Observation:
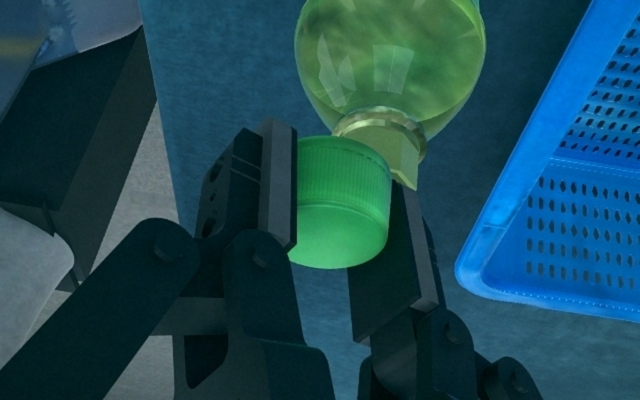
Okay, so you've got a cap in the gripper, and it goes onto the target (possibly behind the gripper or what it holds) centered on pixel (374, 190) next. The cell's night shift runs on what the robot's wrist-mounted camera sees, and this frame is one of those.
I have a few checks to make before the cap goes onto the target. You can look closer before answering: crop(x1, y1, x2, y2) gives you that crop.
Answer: crop(150, 0, 520, 370)
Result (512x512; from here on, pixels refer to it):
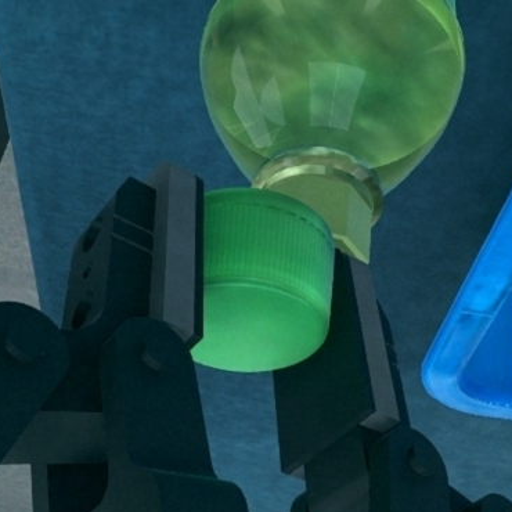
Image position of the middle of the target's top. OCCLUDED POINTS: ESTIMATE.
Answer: (310, 263)
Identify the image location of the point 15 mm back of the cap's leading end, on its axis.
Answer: (242, 314)
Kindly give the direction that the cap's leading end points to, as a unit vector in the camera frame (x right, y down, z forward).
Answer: [0.07, -0.81, 0.58]
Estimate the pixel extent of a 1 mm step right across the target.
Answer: 4.7
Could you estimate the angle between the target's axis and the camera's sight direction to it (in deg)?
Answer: 52.8°
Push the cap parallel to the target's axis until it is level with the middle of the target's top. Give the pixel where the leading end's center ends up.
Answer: (259, 167)
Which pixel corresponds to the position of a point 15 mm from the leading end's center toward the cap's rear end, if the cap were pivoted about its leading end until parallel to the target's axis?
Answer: (236, 313)
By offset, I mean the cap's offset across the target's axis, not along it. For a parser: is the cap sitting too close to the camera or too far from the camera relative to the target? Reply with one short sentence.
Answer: It is too close to the camera.
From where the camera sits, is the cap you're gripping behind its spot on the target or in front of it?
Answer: In front
